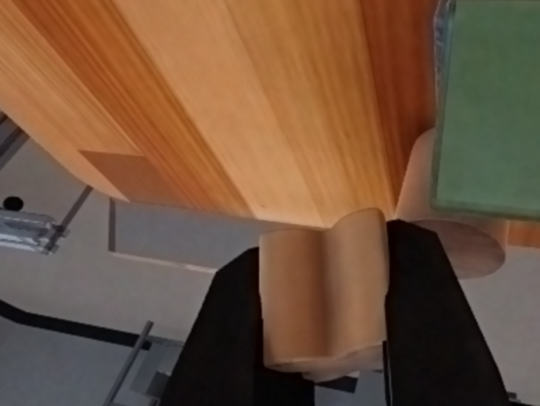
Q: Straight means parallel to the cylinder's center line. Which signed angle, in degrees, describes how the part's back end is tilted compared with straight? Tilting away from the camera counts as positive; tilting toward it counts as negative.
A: +2°
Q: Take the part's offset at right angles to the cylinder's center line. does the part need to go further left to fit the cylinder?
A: no
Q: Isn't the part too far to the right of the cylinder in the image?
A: No
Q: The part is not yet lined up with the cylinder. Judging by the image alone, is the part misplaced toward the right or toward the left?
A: Toward the left
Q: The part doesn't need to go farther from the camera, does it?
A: Yes, it does.
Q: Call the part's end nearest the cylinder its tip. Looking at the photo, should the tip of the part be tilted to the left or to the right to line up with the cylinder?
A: To the right.
